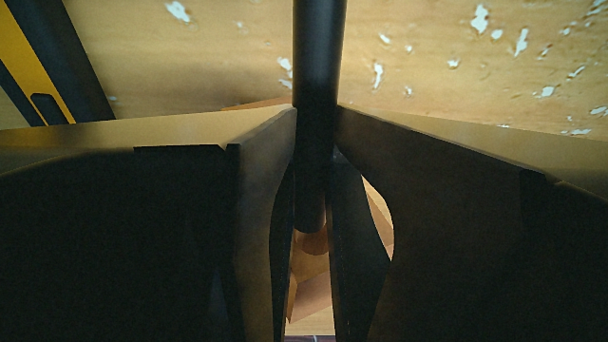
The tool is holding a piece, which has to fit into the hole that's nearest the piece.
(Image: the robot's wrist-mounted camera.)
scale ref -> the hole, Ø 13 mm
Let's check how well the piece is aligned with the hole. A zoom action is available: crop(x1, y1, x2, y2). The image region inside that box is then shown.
crop(210, 90, 370, 250)
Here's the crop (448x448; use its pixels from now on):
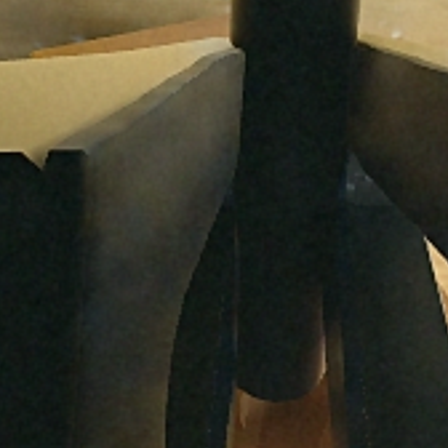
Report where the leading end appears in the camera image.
(275, 372)
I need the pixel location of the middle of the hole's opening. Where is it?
(294, 412)
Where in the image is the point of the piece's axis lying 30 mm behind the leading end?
(287, 142)
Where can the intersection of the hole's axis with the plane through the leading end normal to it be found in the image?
(300, 388)
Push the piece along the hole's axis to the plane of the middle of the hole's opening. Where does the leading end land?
(270, 397)
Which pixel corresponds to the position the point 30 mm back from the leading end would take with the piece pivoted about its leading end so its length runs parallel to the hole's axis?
(310, 191)
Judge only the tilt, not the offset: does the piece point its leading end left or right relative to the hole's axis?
right
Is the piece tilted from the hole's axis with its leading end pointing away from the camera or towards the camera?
towards
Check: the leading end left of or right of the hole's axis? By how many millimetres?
left, 3.1 mm
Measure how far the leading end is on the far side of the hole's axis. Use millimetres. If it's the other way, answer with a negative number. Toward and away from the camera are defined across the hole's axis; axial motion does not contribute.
1.3
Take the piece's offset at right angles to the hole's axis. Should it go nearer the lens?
Yes
